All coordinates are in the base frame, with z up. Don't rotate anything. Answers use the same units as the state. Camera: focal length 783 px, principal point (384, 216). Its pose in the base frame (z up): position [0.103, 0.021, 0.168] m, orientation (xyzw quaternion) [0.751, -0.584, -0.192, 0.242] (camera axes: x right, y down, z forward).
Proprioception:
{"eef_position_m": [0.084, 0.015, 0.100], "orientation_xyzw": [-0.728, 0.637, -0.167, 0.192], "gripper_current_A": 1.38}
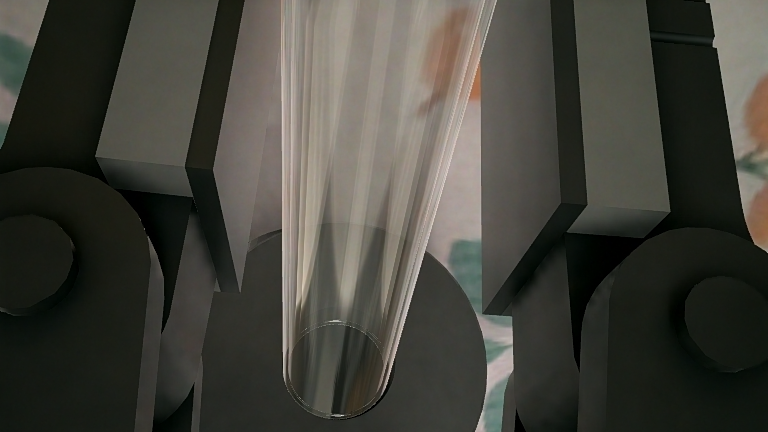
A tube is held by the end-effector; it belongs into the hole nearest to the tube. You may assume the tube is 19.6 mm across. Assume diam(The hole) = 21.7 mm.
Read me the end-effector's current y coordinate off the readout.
0.015 m

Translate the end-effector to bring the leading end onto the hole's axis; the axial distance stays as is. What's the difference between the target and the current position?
[0.001, 0.000, -0.002]
